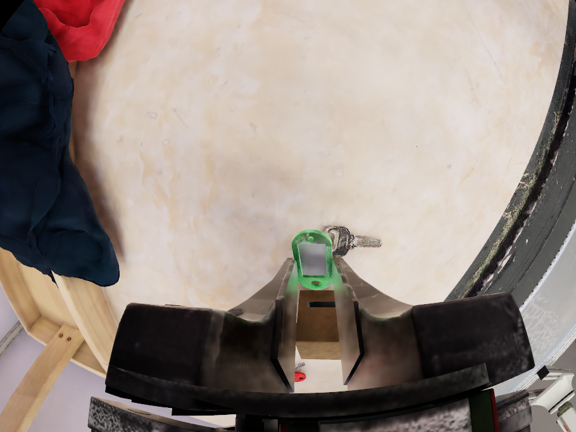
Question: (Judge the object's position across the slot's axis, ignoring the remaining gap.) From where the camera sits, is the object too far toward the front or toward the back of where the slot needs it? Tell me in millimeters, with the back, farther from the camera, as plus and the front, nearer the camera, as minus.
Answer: +3.6 mm
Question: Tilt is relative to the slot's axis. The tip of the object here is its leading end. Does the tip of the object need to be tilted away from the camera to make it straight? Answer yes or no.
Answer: yes
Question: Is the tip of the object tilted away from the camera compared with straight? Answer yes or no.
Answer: no
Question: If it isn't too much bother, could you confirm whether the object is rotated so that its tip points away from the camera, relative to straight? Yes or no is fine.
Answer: No
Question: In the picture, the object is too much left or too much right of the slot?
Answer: Too much left
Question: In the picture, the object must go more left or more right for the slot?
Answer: More right
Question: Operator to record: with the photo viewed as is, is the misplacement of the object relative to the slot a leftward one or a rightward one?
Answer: Leftward
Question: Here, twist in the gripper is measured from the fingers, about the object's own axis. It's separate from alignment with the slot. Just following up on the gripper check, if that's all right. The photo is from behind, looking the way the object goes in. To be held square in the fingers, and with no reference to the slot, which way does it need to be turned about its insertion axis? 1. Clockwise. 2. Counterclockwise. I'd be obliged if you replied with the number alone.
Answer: 2
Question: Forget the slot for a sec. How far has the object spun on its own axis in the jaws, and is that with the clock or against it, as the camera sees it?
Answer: 7 degrees with the clock
